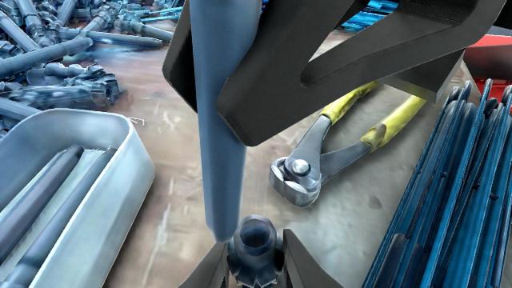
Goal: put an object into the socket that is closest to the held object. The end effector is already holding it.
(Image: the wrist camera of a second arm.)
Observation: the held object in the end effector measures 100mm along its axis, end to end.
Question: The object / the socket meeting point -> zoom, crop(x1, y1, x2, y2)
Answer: crop(130, 120, 290, 280)
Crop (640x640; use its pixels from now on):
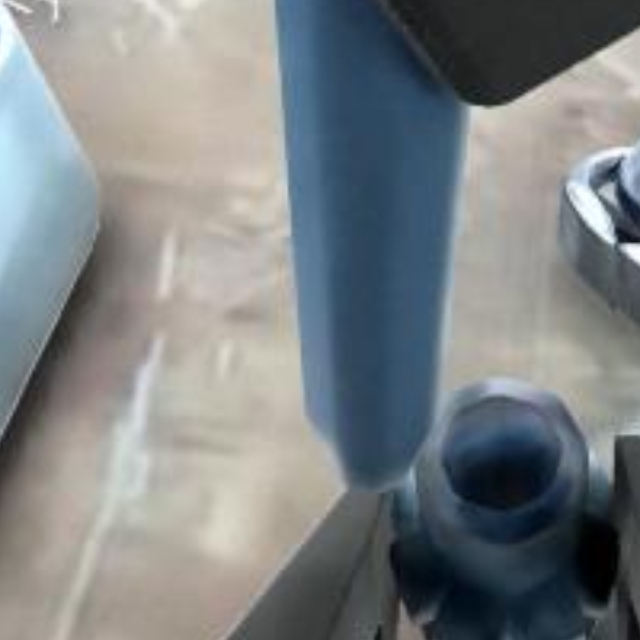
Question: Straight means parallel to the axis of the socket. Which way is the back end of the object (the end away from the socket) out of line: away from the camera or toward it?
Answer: Away from the camera
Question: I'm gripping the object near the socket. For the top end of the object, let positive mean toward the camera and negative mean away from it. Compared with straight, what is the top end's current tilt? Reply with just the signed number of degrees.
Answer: -2.3
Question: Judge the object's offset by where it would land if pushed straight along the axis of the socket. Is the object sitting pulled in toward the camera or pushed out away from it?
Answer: Pulled in toward the camera, 0.8 mm.
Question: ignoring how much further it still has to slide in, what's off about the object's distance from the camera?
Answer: it's too close
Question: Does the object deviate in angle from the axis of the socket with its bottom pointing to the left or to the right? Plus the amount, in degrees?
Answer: left, 6.4°
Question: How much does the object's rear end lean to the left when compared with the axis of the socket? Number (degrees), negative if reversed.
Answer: -6.4
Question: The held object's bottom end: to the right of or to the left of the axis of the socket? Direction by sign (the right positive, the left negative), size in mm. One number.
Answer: -10.6
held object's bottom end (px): (372, 455)
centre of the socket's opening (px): (501, 451)
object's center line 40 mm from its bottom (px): (376, 100)
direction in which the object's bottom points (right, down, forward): [-0.09, 0.72, 0.68]
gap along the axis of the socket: 4.7 mm
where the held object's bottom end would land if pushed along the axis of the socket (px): (378, 480)
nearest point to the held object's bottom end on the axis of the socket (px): (500, 425)
